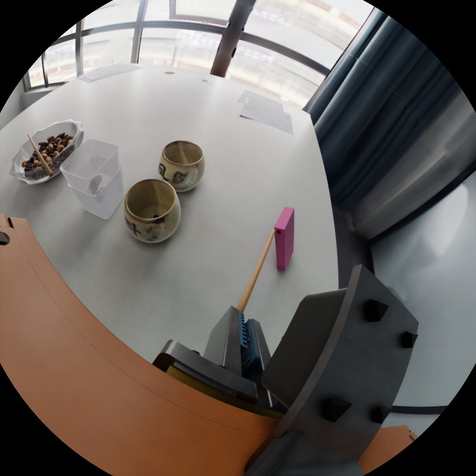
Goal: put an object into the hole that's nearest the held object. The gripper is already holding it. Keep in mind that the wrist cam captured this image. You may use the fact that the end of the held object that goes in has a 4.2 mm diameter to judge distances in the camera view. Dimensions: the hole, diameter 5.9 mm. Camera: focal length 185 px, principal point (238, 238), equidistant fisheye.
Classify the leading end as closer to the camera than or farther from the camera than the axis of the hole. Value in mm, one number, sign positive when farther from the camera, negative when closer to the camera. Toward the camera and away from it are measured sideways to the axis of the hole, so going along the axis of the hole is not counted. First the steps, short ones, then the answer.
Leading end at (274, 229), hole at (278, 232)
Gap along the axis ≈ 4.6 mm
Pushed straight in, it lands at (275, 227)
Its miss has a component of 2.7 px closer to the camera
Scale that way ≈ 0.55 px/mm
Offset = 2.7 / 0.55 = 4.9 mm
Final answer: -4.9
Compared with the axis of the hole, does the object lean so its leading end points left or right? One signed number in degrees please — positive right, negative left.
-3
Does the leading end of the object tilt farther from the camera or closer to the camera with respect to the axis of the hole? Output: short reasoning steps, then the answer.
Leading end at (274, 229)
50 mm back along its center line: (263, 256)
If it were straight, that would be at (256, 262)
The difference has a component of 7.2 px closer to the camera
At about 0.51 px/mm, that's 7.2 / 0.51 = 14.1 mm
Its rear end leans asin(14.1 / 50) = 16° that way, so its leading end points farther from the camera
Final answer: Farther
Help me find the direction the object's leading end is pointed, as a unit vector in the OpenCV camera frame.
[0.36, -0.54, 0.76]
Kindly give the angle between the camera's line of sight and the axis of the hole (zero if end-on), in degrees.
49°
